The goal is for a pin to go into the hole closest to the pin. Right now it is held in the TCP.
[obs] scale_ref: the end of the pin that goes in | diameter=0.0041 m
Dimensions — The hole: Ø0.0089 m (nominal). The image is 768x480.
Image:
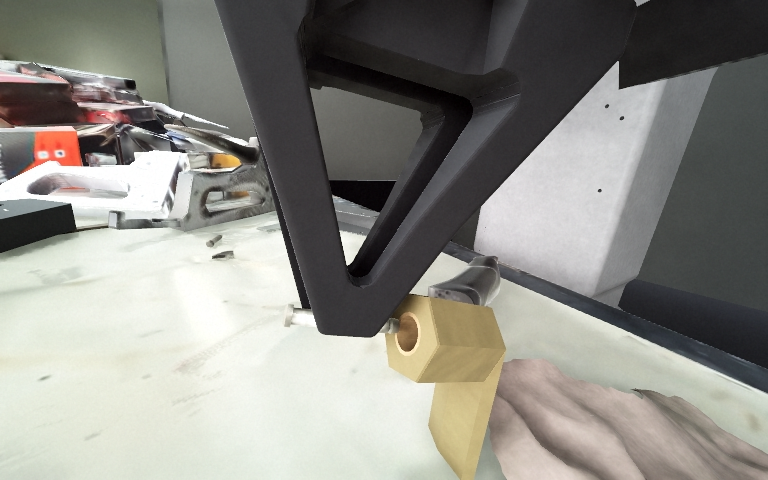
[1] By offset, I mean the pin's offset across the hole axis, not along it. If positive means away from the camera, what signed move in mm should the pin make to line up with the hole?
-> -3.4 mm

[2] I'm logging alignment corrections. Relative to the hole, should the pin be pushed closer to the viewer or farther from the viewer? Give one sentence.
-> It should be pushed closer to the viewer.

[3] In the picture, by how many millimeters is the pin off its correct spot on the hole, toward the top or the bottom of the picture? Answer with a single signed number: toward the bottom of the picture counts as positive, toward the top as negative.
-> -1.6 mm

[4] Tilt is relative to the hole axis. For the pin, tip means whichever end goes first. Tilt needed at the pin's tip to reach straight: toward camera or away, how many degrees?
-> Away, 16°
